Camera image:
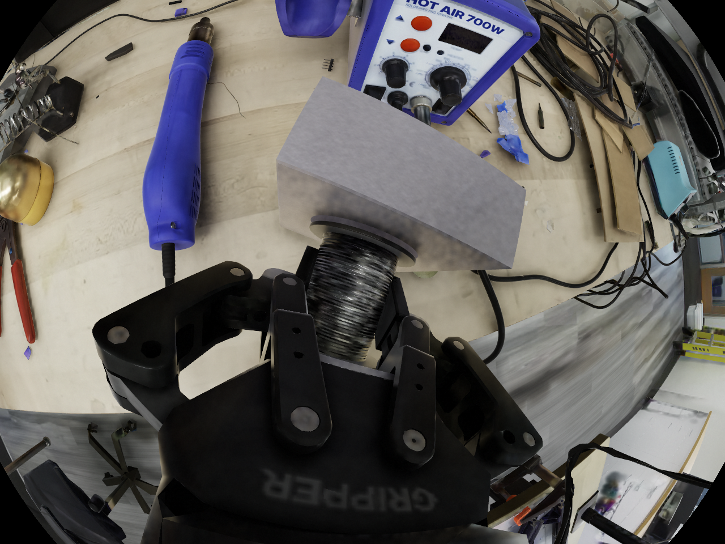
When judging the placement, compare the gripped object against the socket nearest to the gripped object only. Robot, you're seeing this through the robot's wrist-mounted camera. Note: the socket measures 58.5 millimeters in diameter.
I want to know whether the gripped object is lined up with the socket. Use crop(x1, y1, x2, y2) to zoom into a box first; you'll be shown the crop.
crop(240, 190, 500, 450)
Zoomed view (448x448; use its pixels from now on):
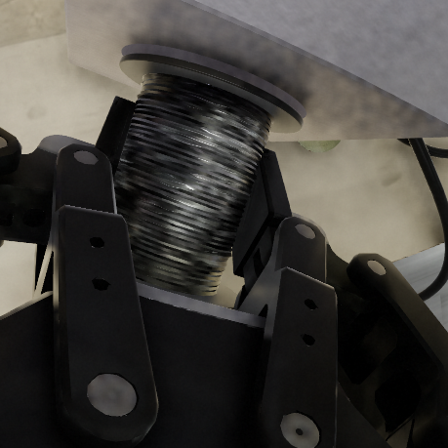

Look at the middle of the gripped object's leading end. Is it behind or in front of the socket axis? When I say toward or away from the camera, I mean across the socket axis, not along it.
In front

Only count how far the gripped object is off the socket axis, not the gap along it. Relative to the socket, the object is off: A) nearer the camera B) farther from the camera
A
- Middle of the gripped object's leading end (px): (211, 93)
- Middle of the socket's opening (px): (212, 85)
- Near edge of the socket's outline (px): (221, 61)
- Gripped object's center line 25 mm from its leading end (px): (182, 175)
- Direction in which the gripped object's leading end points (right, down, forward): [0.33, -0.94, 0.11]
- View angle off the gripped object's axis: 78 degrees
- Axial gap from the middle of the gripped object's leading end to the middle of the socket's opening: 3.6 mm
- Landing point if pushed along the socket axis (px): (215, 81)
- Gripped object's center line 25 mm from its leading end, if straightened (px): (182, 175)
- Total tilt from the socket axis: 0 degrees
